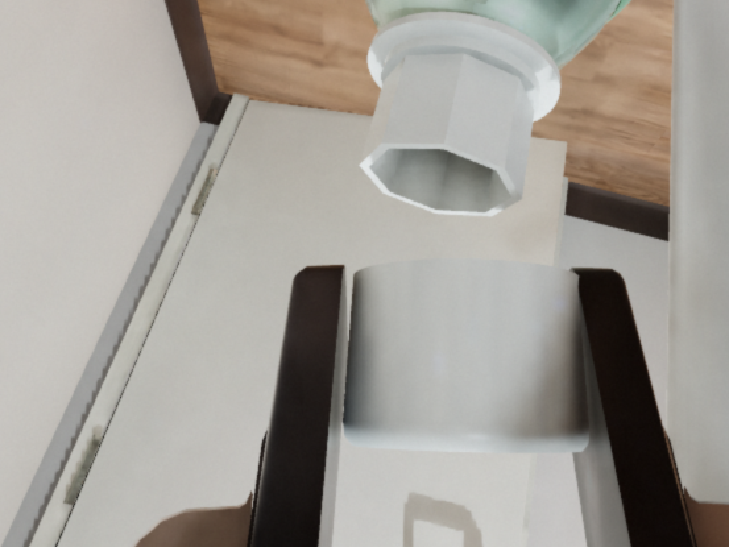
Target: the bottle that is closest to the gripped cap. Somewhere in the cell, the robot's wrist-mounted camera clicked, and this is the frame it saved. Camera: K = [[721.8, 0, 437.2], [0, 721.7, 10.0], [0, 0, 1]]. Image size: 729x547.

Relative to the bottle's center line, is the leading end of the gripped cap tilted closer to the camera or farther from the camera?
Closer
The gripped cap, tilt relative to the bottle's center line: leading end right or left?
Left
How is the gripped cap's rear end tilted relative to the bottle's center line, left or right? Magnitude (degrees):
11° right
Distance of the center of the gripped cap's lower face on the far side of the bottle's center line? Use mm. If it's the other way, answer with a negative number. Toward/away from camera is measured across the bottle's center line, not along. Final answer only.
-4
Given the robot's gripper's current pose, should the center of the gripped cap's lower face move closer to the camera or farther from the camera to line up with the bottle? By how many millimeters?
4 mm farther
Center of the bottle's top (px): [440, 182]
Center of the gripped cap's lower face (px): [466, 280]
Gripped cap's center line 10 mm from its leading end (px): [466, 364]
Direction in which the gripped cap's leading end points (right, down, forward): [0.02, -0.87, 0.49]
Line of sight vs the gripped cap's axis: 81°
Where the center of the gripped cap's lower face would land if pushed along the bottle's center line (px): [484, 182]
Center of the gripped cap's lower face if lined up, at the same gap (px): [418, 277]
